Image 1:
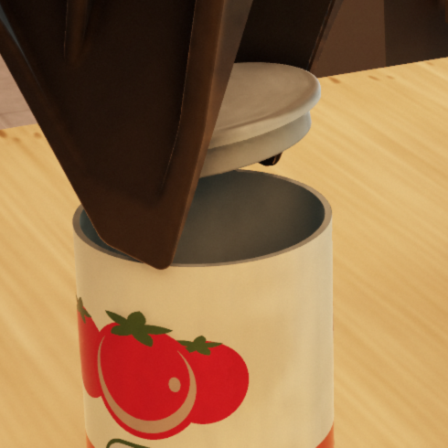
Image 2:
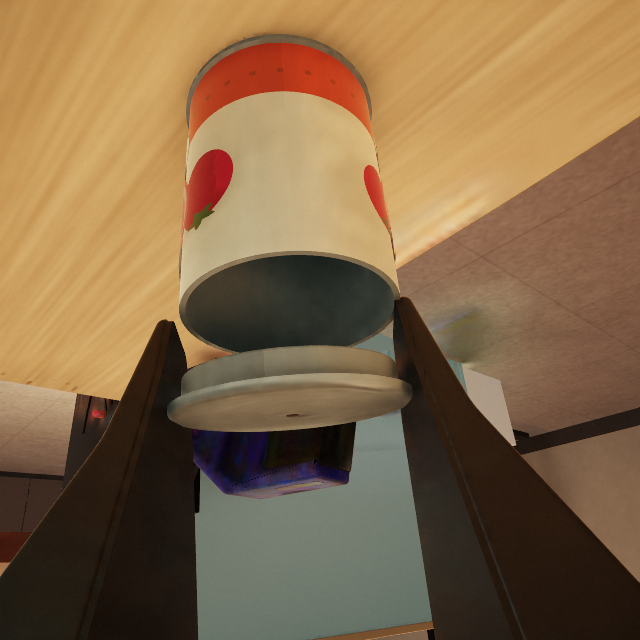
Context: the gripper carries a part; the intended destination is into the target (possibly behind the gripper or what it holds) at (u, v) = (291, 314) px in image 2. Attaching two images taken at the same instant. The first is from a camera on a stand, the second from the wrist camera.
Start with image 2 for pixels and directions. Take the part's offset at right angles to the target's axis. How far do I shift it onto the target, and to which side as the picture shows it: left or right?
1.0 mm to the right
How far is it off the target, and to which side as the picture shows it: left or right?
1.0 mm to the left
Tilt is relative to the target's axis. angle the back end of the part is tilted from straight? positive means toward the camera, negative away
-8.2°
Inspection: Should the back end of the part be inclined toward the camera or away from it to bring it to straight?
The back end should be inclined 8.2° toward the camera.
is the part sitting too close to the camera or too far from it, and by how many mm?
too far from the camera, 2.2 mm
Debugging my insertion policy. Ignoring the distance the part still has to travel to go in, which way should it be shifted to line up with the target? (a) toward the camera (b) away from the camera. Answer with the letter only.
a
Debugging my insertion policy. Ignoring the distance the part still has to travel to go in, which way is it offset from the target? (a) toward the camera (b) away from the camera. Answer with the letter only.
b
